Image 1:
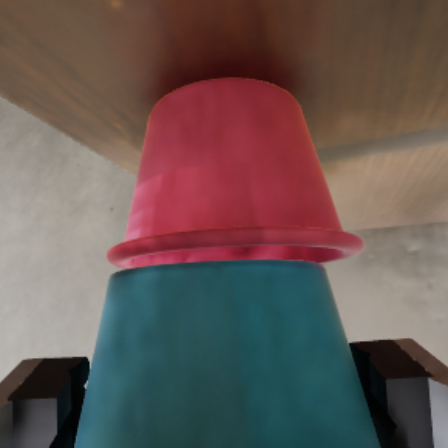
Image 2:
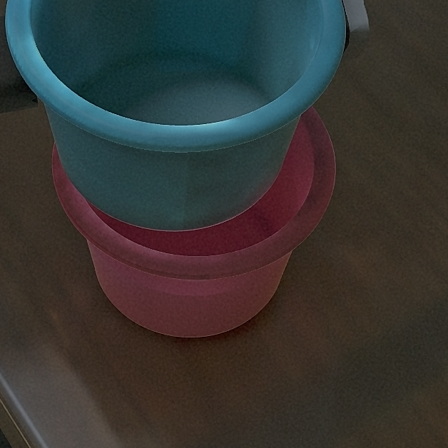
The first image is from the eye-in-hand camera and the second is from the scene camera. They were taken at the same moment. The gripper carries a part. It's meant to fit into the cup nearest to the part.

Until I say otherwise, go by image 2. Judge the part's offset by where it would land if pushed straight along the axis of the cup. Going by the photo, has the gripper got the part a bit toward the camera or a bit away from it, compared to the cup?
A bit away from the camera, 3 mm.

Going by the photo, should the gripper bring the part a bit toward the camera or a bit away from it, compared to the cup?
A bit toward the camera, 3 mm.

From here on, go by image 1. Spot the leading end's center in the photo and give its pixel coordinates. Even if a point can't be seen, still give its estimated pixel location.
(216, 270)

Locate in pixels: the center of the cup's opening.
(233, 262)

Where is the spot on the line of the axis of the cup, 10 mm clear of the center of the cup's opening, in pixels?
(235, 300)

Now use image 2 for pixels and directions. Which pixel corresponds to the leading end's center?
(171, 139)

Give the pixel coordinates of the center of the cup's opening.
(194, 155)

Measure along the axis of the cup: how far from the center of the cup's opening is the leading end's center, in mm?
2 mm

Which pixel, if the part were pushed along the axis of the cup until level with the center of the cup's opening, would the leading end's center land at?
(171, 145)

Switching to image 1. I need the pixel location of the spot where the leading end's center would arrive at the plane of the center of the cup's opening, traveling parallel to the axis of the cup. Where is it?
(216, 261)
